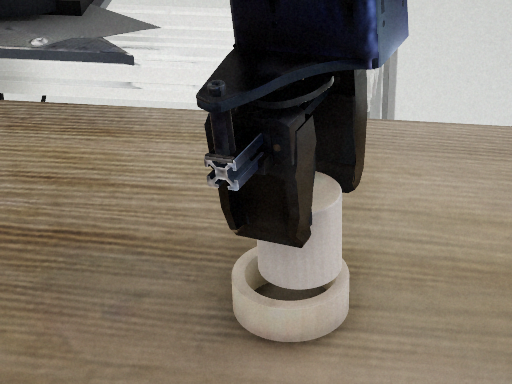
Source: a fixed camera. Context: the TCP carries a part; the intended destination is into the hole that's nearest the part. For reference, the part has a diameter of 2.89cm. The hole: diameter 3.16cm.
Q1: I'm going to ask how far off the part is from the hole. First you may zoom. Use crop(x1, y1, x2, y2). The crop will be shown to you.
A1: crop(180, 160, 400, 380)
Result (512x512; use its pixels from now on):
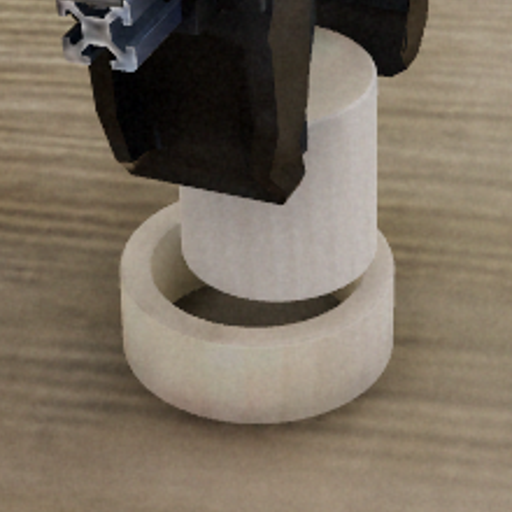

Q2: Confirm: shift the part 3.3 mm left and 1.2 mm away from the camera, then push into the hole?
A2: Yes. It's already straight, so go ahead.

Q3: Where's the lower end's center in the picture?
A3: (279, 244)

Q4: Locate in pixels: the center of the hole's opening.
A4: (256, 260)

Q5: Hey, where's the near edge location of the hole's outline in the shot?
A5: (256, 325)

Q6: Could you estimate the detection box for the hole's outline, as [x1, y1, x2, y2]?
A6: [150, 200, 363, 325]

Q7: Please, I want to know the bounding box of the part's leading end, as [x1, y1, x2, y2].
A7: [181, 190, 376, 302]

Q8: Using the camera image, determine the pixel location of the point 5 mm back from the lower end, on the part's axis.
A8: (278, 216)

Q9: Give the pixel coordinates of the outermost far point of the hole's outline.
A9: (256, 199)

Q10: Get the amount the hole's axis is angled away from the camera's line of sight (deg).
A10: 54°

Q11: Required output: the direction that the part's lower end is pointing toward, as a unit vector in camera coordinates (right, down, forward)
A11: [0.04, 0.85, 0.52]

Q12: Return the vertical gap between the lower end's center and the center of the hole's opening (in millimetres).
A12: 3.8 mm

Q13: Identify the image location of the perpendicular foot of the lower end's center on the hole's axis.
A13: (256, 239)

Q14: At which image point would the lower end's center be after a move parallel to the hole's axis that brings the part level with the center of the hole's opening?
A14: (279, 265)
